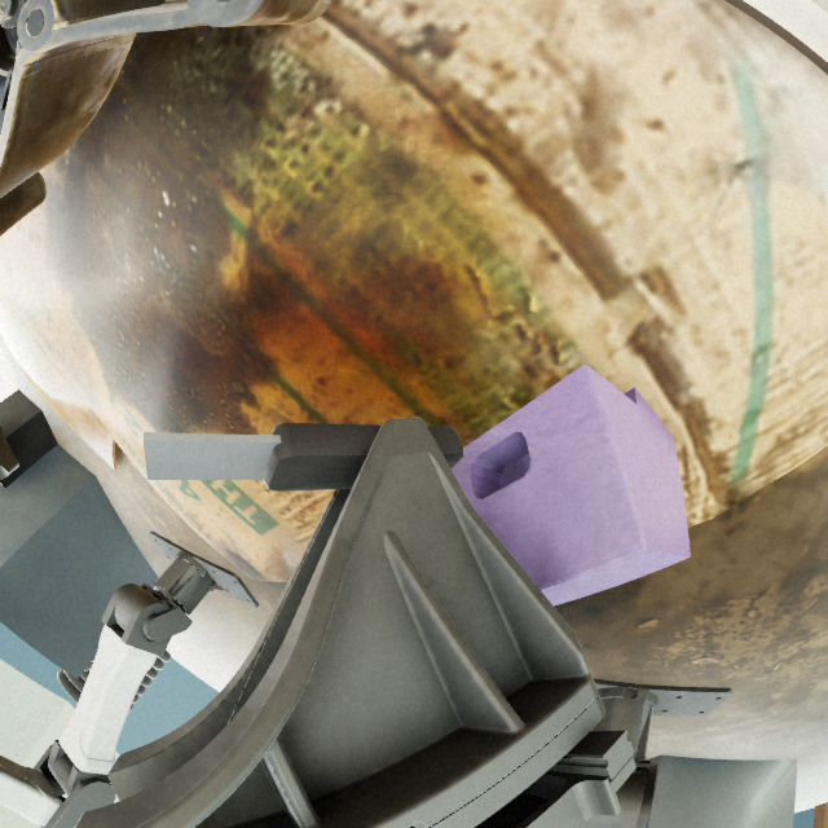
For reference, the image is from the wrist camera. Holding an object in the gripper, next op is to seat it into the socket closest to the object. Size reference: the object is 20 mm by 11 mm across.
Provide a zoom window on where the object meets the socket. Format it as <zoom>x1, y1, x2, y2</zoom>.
<zoom>190, 310, 640, 760</zoom>
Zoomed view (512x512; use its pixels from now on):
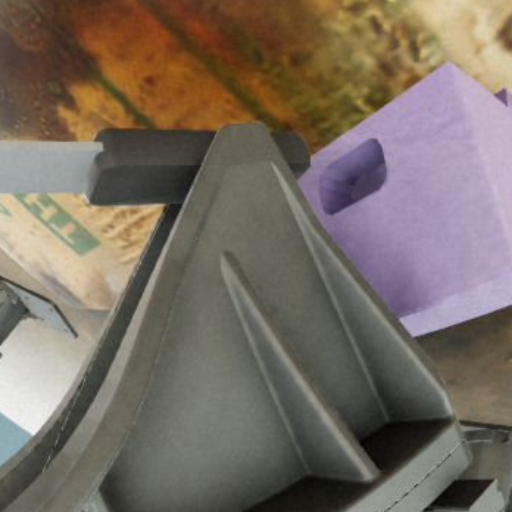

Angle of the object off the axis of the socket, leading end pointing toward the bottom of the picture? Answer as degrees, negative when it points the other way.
-16.3

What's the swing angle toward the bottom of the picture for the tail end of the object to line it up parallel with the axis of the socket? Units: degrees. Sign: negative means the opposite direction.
-16.3

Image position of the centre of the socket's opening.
(350, 177)

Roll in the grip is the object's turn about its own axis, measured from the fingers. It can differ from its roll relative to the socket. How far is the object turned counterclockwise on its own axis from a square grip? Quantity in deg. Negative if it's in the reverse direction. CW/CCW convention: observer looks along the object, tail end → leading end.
6.1

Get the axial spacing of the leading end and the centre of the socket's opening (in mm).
12.6

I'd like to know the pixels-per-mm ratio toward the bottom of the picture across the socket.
3.7

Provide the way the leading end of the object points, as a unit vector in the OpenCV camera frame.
[0.84, 0.04, 0.55]

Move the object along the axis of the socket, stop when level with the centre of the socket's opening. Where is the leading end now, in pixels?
(327, 177)

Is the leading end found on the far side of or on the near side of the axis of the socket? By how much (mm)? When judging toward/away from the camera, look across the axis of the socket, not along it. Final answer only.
9.3 mm to the far side

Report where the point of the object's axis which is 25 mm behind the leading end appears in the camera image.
(213, 167)

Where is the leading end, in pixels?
(294, 165)

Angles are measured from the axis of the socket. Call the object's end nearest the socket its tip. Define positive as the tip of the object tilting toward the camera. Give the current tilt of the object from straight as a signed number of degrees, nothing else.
-3.0

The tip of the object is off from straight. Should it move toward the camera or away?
toward

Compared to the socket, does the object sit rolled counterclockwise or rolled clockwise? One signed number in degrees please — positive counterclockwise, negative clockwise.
4.5

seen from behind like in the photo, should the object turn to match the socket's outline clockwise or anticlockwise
clockwise

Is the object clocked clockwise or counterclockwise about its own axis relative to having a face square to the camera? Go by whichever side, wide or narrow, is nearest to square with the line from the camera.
counterclockwise

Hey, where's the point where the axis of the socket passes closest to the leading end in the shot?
(317, 165)

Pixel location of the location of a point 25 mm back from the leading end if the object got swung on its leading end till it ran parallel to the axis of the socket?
(217, 138)
